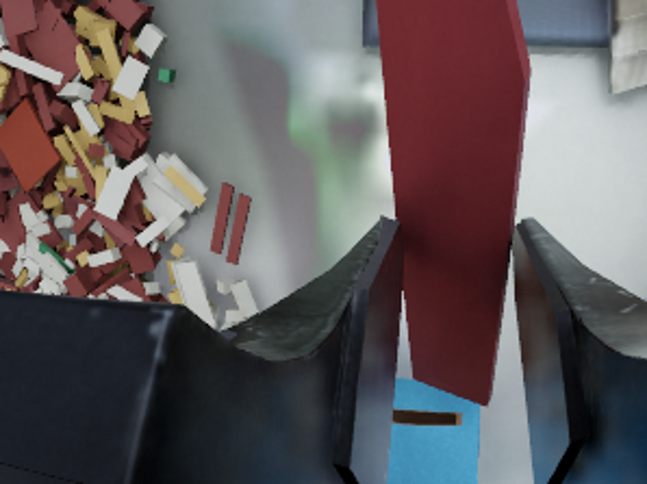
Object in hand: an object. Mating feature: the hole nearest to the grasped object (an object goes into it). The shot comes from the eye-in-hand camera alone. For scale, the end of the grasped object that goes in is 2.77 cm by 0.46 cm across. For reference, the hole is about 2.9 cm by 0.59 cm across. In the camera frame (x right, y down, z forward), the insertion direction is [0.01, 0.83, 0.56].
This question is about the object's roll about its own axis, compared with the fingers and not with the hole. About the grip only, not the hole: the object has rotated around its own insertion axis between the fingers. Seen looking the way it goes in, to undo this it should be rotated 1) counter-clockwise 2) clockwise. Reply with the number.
1

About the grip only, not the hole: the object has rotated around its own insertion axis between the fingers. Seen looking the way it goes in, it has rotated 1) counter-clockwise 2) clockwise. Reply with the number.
2

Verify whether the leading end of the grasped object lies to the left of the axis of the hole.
No

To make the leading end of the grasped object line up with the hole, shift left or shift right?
Left

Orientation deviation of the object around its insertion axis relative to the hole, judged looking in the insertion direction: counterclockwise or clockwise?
clockwise

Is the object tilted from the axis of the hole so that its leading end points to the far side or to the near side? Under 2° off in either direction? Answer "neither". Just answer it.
Far side

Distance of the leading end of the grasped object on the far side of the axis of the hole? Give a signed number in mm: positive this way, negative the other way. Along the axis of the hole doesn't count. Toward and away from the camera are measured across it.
-5

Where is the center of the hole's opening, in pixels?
(417, 417)

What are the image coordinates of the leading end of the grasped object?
(451, 389)

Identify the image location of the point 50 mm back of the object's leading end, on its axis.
(451, 310)

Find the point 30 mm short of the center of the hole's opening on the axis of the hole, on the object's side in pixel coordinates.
(414, 374)

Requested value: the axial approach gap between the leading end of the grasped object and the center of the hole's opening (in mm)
28 mm

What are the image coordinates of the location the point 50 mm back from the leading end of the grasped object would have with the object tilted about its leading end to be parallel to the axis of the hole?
(452, 293)

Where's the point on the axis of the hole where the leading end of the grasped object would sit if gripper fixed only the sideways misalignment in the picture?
(414, 378)
